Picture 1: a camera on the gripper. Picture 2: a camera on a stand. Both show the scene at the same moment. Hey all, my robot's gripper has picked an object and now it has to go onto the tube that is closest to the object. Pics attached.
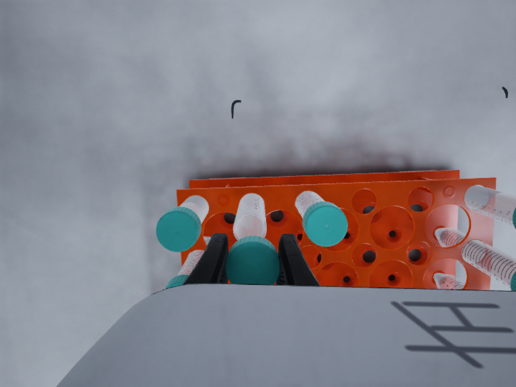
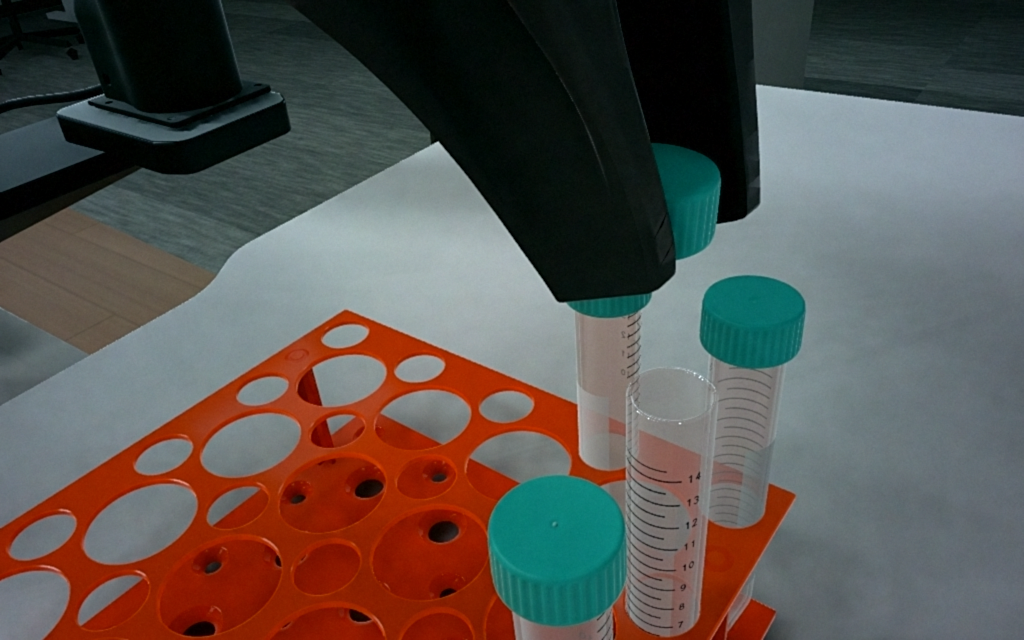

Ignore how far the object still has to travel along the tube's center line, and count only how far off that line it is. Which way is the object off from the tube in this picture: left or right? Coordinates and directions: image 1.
right

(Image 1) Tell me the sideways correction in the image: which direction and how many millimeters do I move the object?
Left, 2.0 mm

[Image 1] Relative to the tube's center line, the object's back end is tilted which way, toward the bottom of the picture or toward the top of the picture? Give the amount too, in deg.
3° up

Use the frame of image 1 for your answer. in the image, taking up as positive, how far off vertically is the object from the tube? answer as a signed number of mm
-4.9 mm
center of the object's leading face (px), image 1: [253, 261]
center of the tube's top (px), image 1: [249, 229]
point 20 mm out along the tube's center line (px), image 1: [248, 240]
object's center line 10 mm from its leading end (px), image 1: [252, 268]
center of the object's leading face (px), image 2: [646, 228]
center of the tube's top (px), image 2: [671, 394]
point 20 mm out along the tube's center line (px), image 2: [676, 302]
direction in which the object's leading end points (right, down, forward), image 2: [0.03, 0.81, 0.58]
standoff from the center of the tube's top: 33.5 mm
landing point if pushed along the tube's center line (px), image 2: [643, 390]
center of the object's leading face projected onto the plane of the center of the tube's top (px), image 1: [253, 239]
